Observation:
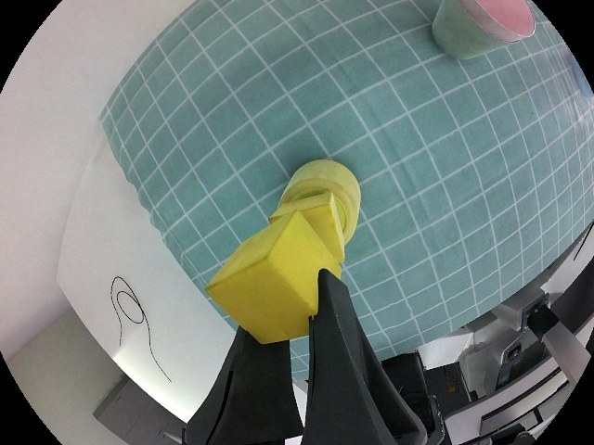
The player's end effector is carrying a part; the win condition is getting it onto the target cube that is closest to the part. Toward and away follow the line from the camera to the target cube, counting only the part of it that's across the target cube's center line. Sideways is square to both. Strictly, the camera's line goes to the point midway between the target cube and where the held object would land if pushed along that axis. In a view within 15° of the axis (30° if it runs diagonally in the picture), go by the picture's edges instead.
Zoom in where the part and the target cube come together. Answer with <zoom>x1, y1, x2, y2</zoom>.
<zoom>180, 160, 360, 340</zoom>
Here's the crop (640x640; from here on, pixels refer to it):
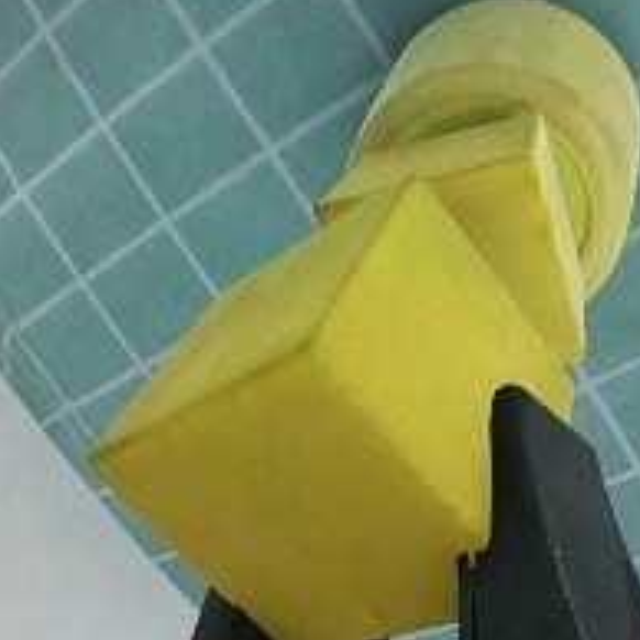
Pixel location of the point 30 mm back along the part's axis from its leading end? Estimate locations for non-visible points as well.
(311, 505)
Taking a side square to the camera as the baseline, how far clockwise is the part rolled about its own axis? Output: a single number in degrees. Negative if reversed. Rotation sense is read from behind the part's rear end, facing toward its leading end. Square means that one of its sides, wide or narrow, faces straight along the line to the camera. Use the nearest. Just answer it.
32
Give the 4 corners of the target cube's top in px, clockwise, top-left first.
(308, 207), (534, 151), (587, 363), (377, 401)
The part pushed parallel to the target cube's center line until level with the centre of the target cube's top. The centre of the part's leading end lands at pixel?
(419, 277)
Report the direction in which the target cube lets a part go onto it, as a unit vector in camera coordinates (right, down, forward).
[0.18, -0.31, 0.93]
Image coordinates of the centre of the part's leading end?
(391, 338)
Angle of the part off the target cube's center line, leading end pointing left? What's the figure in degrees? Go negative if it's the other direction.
0
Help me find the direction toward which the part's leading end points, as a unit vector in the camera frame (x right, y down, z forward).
[0.24, -0.44, 0.86]
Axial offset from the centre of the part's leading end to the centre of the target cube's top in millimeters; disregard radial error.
20.6 mm
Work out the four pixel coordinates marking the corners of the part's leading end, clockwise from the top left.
(219, 292), (418, 167), (577, 383), (371, 466)
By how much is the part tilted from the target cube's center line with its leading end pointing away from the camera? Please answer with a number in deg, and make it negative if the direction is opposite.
-9
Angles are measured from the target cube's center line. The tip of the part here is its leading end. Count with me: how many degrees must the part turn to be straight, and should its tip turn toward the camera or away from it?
9 degrees, away from the camera.
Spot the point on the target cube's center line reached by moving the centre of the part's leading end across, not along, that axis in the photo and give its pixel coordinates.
(426, 349)
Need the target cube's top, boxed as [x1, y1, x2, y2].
[308, 151, 587, 401]
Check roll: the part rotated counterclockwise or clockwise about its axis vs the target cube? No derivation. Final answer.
counterclockwise
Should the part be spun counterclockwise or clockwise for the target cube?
Clockwise
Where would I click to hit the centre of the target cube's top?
(449, 287)
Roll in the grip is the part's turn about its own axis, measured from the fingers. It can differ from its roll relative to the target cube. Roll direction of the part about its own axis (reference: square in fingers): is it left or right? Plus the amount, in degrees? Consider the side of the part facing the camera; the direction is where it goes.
left, 2°
